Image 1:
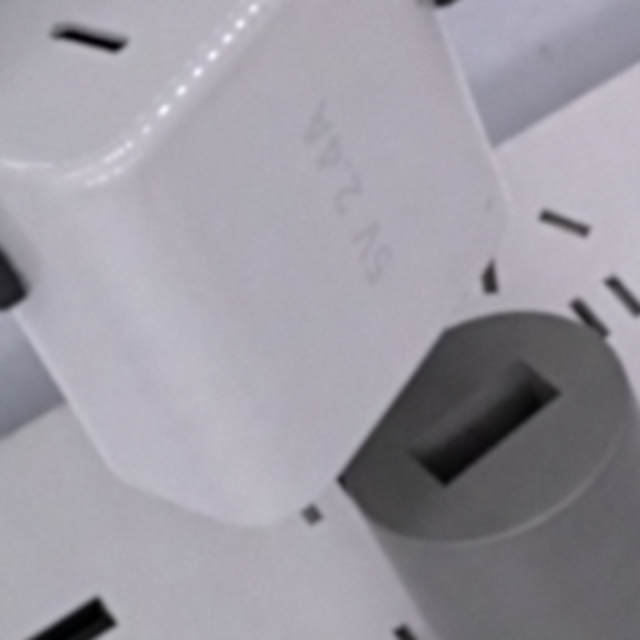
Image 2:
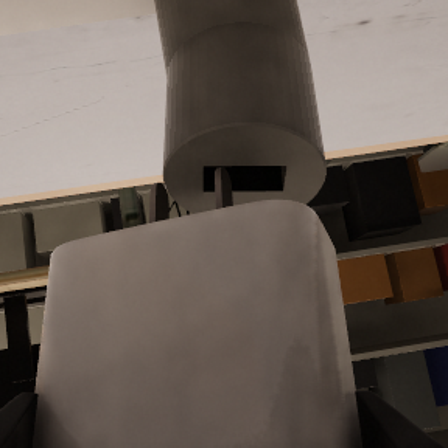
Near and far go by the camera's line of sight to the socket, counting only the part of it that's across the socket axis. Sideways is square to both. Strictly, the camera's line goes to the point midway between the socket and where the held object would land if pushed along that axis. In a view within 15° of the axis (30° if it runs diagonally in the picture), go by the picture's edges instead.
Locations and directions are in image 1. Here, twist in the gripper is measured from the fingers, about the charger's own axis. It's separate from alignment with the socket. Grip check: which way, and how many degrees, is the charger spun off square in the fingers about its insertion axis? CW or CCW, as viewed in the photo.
CCW 22.1°
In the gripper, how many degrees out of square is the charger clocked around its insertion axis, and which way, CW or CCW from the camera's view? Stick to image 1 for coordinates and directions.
22.1° CCW
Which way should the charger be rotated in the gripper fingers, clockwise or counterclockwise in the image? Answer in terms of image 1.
Clockwise
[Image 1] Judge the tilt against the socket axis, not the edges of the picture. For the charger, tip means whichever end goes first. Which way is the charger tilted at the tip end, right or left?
Left
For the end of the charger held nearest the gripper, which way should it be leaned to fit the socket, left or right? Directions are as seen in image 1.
left
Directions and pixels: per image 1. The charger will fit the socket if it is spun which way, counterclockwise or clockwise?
clockwise
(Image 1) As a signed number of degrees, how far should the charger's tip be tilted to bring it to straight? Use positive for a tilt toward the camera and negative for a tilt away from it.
+4.3°
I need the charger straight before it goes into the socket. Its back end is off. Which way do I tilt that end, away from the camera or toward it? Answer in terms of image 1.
Away from the camera.
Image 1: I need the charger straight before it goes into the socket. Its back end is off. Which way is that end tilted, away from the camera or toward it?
Toward the camera.
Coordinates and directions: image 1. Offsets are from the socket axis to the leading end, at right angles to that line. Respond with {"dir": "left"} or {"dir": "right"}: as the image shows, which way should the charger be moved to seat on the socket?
{"dir": "right"}
